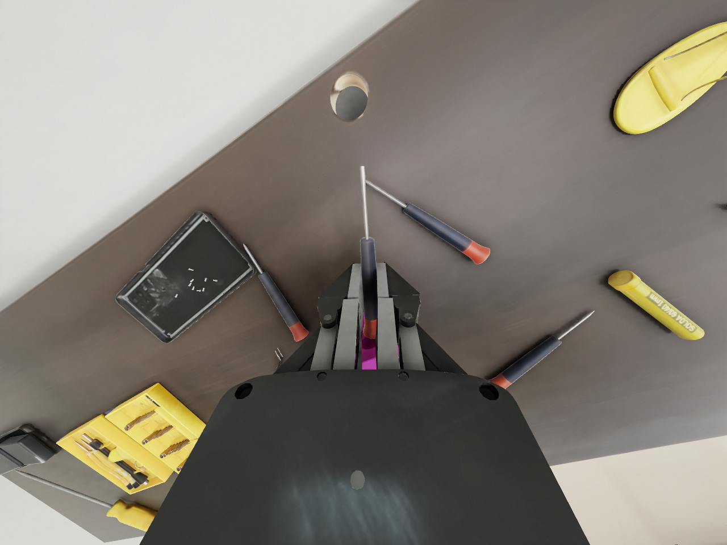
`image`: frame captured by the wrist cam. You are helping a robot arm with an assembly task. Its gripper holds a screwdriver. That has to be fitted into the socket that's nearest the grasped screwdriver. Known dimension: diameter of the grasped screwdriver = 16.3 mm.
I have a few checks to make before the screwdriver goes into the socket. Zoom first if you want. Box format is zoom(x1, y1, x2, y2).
zoom(320, 260, 420, 360)
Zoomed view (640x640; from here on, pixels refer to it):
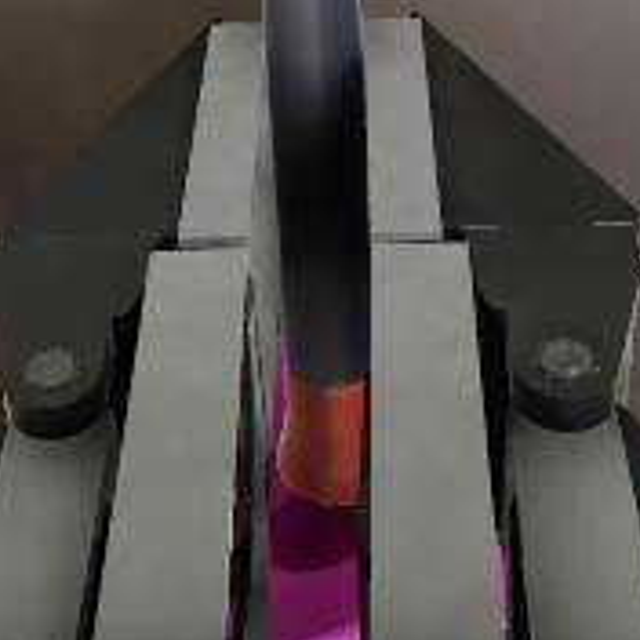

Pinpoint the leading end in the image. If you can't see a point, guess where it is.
(341, 459)

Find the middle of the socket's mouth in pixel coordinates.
(327, 519)

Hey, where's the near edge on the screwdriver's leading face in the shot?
(359, 506)

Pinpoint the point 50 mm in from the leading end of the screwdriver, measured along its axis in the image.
(319, 123)

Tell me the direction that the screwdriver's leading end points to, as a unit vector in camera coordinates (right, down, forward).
[0.07, 0.86, 0.50]

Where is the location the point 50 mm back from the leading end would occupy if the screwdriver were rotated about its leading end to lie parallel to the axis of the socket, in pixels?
(181, 114)

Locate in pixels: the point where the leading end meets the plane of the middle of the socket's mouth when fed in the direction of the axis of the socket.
(351, 479)

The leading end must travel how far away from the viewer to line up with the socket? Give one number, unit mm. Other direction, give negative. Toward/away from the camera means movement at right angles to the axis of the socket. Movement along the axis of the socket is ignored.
-5.6

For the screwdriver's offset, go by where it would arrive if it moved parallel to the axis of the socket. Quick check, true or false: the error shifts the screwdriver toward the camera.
False

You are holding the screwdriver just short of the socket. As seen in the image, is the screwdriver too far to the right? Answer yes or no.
Yes

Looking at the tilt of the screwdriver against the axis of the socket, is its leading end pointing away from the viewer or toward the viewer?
away

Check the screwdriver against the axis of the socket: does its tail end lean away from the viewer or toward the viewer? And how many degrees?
toward, 16°

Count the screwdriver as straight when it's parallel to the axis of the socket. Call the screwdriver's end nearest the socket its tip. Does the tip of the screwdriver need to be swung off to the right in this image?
Yes.

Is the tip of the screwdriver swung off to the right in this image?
No.
